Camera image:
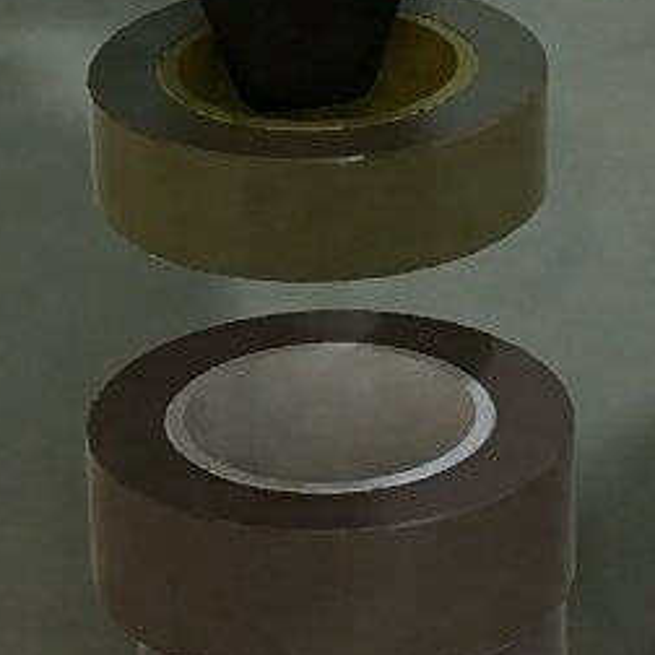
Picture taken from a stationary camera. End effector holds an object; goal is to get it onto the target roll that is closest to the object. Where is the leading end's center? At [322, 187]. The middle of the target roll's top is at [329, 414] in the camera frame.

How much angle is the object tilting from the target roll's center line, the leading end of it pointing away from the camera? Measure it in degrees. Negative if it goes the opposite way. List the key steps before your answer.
If it were straight, the object would be seen about 65° from end-on
It's seen about 66° from end-on
Its rear end leans 66 - 65 = 1° farther from the camera, so its leading end points closer to the camera
Final answer: -1
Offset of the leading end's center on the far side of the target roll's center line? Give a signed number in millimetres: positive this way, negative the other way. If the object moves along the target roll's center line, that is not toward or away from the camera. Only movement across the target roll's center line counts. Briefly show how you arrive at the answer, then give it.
Leading end at [322, 187], target roll at [329, 414]
Gap along the axis ≈ 19.3 mm
Pushed straight on, it lands at [327, 394]
Its miss has a component of 20.2 px farther from the camera
Scale that way ≈ 5.39 px/mm
Offset = 20.2 / 5.39 = 3.7 mm
Final answer: 3.7
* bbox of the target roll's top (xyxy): [86, 308, 574, 530]
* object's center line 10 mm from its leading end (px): [317, 76]
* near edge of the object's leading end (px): [324, 285]
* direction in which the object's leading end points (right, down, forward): [0.02, 0.89, 0.45]
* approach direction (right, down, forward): [0.01, 0.89, 0.46]
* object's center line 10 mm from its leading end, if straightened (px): [319, 76]
